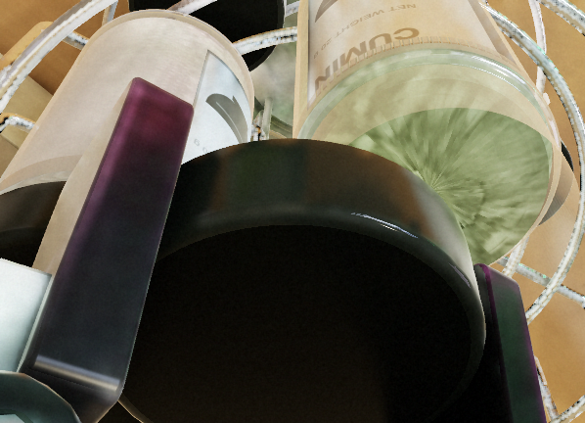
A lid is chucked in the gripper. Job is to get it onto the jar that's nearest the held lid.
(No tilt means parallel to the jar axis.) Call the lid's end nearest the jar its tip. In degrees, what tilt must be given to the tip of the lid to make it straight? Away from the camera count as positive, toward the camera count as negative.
+6°

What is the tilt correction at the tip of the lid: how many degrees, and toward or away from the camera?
6° away from the camera

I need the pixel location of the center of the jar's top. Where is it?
[430, 190]

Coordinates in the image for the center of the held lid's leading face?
[295, 284]

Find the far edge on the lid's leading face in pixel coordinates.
[317, 390]

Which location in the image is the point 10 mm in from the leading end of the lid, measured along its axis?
[293, 344]

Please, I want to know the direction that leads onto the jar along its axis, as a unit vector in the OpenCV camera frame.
[-0.07, -0.56, 0.83]

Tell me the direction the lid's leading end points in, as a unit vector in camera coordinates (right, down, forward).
[-0.07, -0.64, 0.77]

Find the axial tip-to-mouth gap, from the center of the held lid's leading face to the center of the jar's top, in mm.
21

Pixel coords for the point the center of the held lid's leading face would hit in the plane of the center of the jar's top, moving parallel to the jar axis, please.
[297, 197]

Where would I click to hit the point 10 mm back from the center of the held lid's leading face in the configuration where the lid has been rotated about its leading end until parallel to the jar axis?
[293, 339]
